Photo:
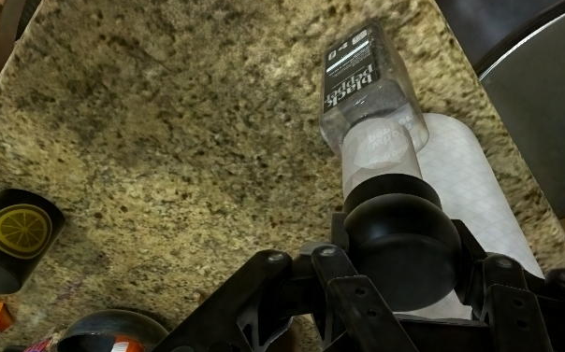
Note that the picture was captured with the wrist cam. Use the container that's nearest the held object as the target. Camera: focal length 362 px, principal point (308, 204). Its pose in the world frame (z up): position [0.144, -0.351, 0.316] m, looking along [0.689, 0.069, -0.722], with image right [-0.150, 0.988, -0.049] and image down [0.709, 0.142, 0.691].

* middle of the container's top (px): (383, 193)
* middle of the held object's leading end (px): (390, 213)
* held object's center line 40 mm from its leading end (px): (399, 275)
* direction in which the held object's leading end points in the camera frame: [0.09, -0.61, 0.79]
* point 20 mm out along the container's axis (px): (387, 220)
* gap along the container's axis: 14.7 mm
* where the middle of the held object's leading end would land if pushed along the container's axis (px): (387, 193)

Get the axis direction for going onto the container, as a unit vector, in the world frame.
[0.00, 0.00, -1.00]

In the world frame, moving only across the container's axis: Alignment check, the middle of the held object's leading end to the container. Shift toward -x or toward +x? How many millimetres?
+x, 0.3 mm

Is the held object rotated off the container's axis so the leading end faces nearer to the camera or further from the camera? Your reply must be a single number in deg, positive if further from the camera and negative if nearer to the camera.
6.3

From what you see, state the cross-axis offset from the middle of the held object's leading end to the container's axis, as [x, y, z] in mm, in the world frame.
[0.3, -2.2, 0.0]
